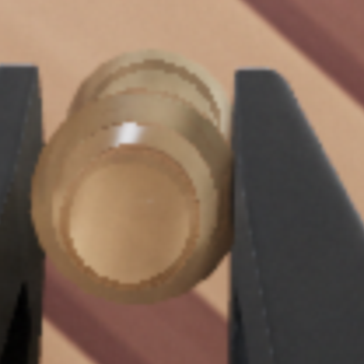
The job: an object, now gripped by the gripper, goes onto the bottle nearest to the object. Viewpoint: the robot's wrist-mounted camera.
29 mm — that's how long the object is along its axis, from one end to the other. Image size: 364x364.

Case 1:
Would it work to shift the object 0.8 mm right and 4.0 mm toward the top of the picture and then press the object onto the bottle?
Not yet. Tilt the object's upper end 5° toward the top of the picture, pivoting on its leading end. Then make that move, and slide it straight on.

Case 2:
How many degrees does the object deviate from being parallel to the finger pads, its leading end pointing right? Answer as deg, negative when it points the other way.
0

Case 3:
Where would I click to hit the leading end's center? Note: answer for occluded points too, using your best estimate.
[141, 184]

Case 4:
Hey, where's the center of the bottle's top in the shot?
[152, 130]

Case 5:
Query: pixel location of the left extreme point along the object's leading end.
[44, 183]

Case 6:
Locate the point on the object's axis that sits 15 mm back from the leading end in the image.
[135, 201]

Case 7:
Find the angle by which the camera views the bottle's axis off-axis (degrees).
2

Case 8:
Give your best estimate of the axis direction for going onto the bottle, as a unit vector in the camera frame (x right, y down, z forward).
[-0.02, 0.06, 1.00]

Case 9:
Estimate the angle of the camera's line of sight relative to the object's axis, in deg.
5

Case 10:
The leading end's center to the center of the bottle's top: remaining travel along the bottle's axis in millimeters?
Can't tell exactly from nearly end-on: about 0 to 8 mm. A look from the side would help.

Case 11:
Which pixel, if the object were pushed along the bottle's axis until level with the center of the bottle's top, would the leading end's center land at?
[141, 184]

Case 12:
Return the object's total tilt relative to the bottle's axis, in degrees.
5
